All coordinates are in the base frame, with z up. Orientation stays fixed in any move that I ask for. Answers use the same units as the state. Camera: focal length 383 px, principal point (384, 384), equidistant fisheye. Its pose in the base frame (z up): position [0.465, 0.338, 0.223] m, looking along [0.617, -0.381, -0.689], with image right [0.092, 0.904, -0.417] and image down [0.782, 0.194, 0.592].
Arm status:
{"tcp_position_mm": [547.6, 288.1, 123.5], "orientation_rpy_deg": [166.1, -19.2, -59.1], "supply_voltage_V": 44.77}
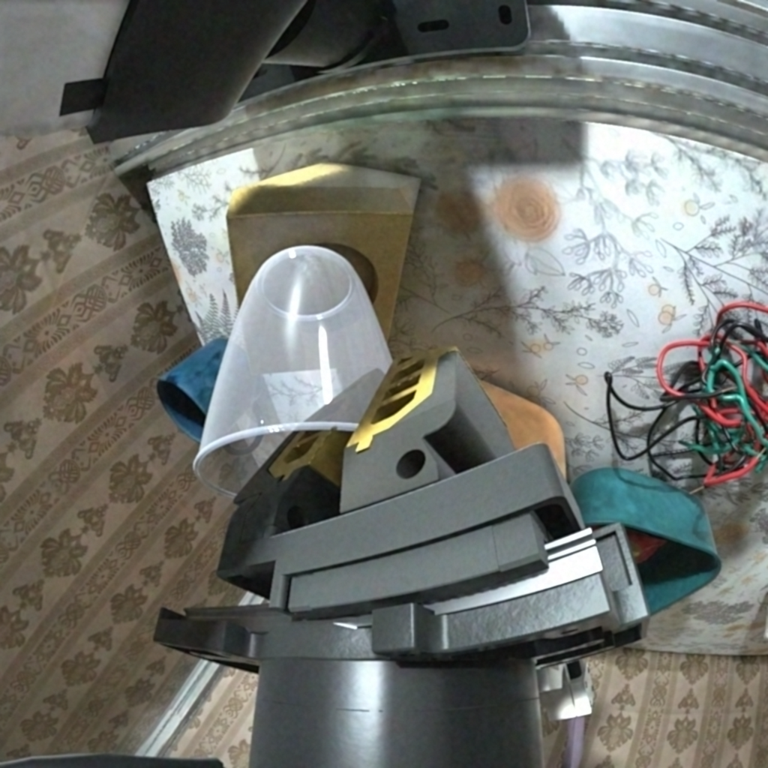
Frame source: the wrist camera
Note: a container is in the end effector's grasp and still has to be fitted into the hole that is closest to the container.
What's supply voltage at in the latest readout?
44.77 V
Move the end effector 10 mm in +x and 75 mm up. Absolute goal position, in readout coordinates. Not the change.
[557.6, 288.1, 198.5]
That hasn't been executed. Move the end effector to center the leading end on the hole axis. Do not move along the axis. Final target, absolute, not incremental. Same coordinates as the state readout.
[556.8, 292.2, 117.4]
